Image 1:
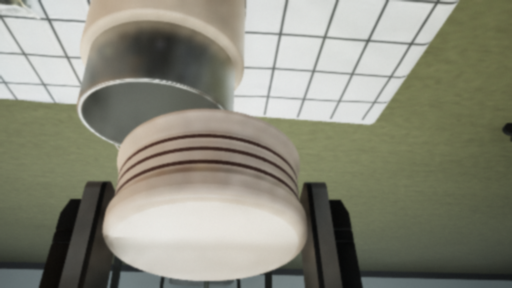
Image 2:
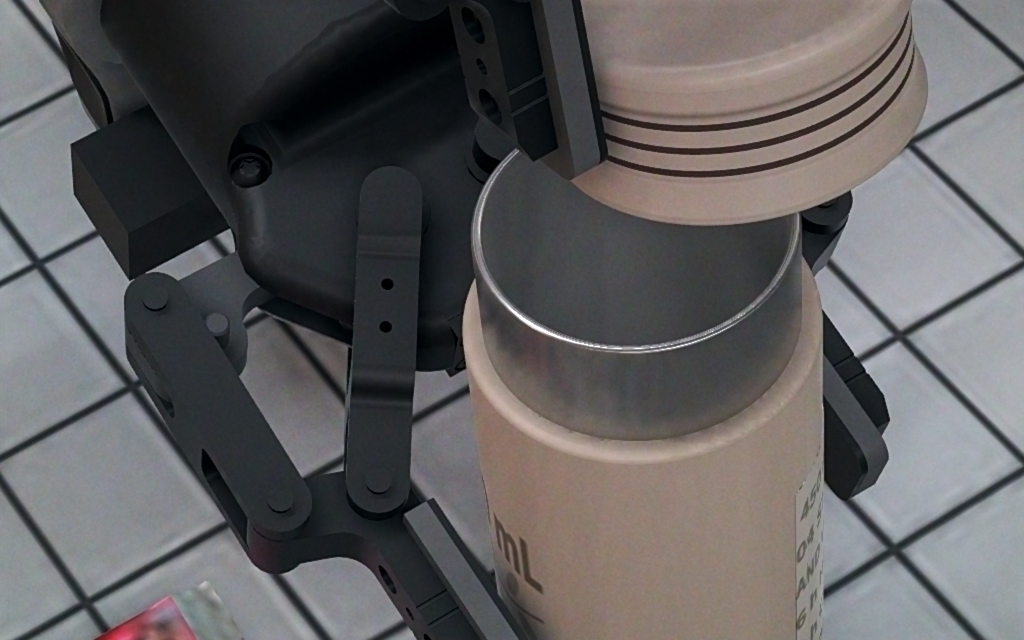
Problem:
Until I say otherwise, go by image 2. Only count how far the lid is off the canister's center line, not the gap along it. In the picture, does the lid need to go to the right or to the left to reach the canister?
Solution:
It needs to go to the left.
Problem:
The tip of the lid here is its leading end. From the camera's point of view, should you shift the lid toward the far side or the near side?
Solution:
The near side
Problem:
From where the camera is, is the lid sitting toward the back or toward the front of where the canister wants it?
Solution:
back
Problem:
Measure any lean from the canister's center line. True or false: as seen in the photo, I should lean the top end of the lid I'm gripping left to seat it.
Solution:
False
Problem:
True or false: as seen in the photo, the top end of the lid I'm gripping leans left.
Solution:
True
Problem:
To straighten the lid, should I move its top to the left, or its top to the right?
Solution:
Top to the right
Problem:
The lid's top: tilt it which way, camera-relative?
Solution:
Toward the camera.
